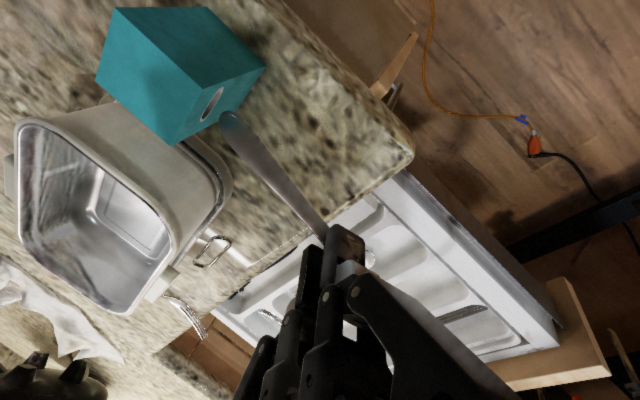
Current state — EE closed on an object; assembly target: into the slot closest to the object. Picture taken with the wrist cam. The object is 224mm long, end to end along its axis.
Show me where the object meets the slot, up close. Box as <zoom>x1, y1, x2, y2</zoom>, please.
<zoom>160, 60, 330, 230</zoom>
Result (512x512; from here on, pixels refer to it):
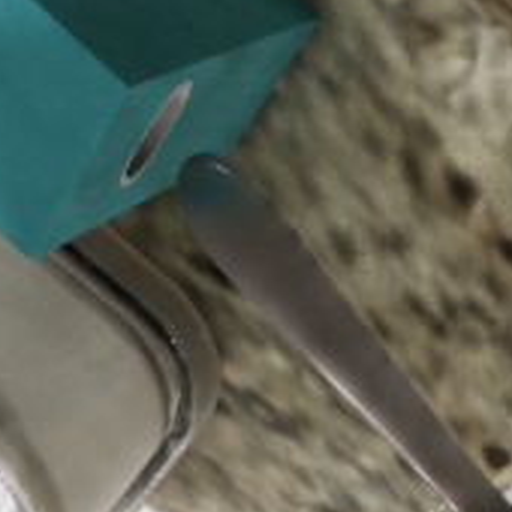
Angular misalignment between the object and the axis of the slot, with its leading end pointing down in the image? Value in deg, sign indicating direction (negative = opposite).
-7
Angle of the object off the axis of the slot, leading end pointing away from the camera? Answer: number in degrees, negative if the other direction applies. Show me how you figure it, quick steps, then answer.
If it were straight, the object would be seen about 76° from end-on
It's seen about 67° from end-on
Its rear end leans 76 - 67 = 9° towards the camera, so its leading end points away from the camera
Final answer: 9
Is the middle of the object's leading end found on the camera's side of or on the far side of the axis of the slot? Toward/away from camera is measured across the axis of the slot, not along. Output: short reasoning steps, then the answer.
Leading end at (184, 162), slot at (155, 135)
Gap along the axis ≈ 4.8 mm
Pushed straight in, it lands at (164, 144)
Its miss has a component of 12.9 px away from the camera
Scale that way ≈ 1.65 px/mm
Offset = 12.9 / 1.65 = 7.8 mm
Final answer: far side
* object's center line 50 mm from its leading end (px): (360, 368)
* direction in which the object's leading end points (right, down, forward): [-0.65, -0.76, 0.01]
